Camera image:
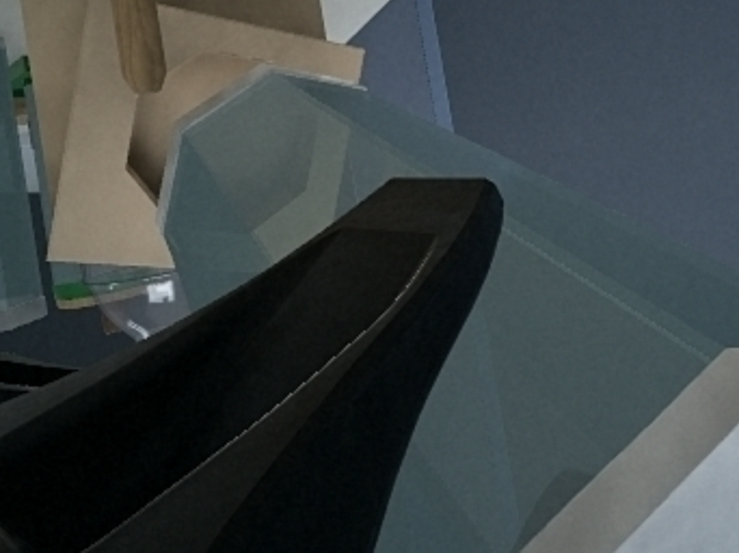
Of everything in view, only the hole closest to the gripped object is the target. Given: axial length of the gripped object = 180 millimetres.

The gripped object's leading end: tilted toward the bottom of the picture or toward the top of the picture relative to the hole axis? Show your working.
Leading end at (283, 184)
50 mm back along its center line: (336, 240)
If it were straight, that would be at (329, 218)
The difference has a component of 23.1 px toward the bottom of the picture
At about 3.52 px/mm, that's 23.1 / 3.52 = 6.6 mm
Its back end leans asin(6.6 / 50) = 8° that way, so its leading end points toward the top of the picture
=> up

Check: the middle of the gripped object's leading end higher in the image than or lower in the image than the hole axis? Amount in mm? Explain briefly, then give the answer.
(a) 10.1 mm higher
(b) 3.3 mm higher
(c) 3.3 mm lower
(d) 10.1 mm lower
Leading end at (283, 184), hole at (227, 143)
Gap along the axis ≈ 80.6 mm
Pushed straight in, it lands at (238, 150)
Its miss has a component of 7.2 px toward the bottom of the picture
Scale that way ≈ 2.21 px/mm
Offset = 7.2 / 2.21 = 3.3 mm
=> c

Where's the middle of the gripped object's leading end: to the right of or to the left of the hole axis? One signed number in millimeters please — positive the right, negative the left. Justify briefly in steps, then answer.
Leading end at (283, 184), hole at (227, 143)
Gap along the axis ≈ 80.6 mm
Pushed straight in, it lands at (238, 150)
Its miss has a component of 10.9 px to the right
Scale that way ≈ 2.28 px/mm
Offset = 10.9 / 2.28 = 4.8 mm
=> 4.8

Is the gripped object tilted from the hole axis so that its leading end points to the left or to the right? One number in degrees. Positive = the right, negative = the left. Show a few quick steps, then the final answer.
Leading end at (283, 184)
50 mm back along its center line: (336, 240)
If it were straight, that would be at (329, 218)
The difference has a component of 6.7 px to the right
At about 3.48 px/mm, that's 6.7 / 3.48 = 1.9 mm
Its back end leans asin(1.9 / 50) = 2° that way, so its leading end points to the left
=> -2

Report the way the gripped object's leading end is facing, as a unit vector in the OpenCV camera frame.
[-0.45, -0.25, 0.86]

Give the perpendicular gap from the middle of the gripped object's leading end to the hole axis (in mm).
5.8 mm
